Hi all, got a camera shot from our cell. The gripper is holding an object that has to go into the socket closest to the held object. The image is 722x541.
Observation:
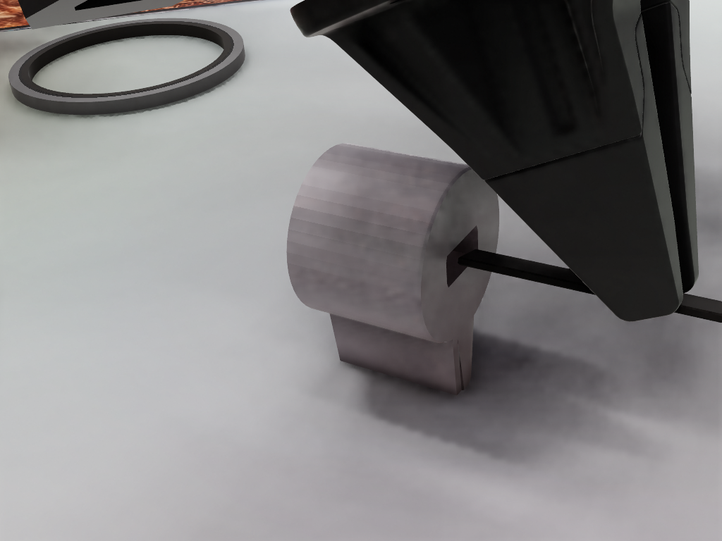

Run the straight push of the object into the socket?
No. Roll the object 18 degrees counterclockwise, as seen from its rear end. Then slide it straight in.
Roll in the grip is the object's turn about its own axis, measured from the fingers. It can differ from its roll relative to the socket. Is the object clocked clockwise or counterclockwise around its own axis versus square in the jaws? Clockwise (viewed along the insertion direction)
Clockwise
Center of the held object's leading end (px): (466, 256)
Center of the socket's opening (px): (462, 256)
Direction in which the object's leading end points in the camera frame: [-0.87, -0.21, 0.45]
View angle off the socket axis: 67 degrees
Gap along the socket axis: 0.8 mm
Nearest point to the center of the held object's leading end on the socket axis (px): (466, 256)
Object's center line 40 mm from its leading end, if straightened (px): (669, 302)
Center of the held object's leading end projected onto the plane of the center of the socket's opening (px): (462, 255)
